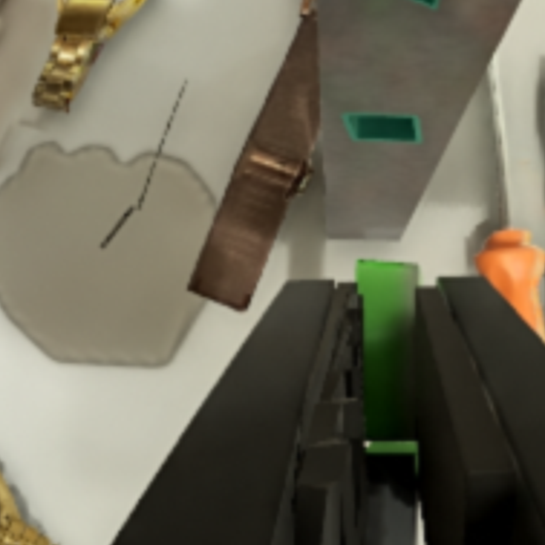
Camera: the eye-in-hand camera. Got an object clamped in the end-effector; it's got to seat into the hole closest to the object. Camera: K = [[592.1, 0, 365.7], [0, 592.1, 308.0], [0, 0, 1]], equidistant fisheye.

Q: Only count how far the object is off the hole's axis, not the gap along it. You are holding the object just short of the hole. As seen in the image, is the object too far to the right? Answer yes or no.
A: Yes
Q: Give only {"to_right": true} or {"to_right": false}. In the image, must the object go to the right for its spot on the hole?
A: {"to_right": false}
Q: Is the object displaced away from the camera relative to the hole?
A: No
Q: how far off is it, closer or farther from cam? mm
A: closer, 6.9 mm
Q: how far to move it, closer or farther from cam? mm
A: farther, 6.9 mm
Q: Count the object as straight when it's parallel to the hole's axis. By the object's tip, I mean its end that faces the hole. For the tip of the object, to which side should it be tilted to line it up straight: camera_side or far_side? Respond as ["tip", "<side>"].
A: ["tip", "camera_side"]
